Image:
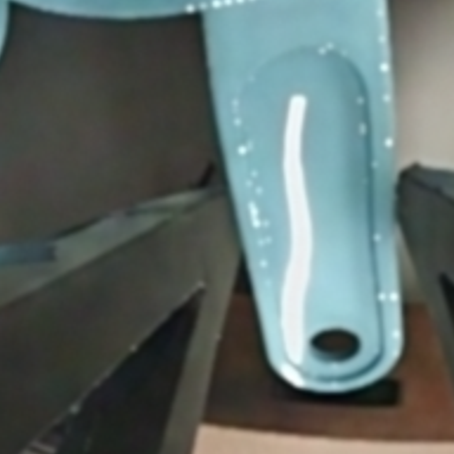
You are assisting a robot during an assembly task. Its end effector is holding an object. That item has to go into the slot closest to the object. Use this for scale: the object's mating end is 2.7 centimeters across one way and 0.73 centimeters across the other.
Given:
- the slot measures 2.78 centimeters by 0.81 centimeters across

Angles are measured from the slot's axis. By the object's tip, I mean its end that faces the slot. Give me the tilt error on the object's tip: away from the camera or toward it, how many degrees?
Toward the camera, 4°
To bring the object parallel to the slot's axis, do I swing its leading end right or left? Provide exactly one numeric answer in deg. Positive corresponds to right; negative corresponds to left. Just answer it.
-1
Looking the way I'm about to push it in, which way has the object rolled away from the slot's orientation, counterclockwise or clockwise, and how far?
Counterclockwise, 9°.
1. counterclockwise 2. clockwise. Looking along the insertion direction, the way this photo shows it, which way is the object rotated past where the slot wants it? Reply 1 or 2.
1
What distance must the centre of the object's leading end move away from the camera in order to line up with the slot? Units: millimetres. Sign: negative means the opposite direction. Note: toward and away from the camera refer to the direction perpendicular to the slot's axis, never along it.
1.7
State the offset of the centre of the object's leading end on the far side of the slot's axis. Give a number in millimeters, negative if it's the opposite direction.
-1.7
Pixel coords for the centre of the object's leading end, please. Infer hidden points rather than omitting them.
x=337, y=380
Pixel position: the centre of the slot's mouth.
x=337, y=390
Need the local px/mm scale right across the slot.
4.4
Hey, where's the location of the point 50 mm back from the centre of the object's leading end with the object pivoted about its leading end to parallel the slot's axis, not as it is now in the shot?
x=326, y=206
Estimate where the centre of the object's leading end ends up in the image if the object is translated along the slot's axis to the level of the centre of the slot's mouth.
x=337, y=396
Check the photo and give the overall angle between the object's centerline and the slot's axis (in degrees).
4 deg
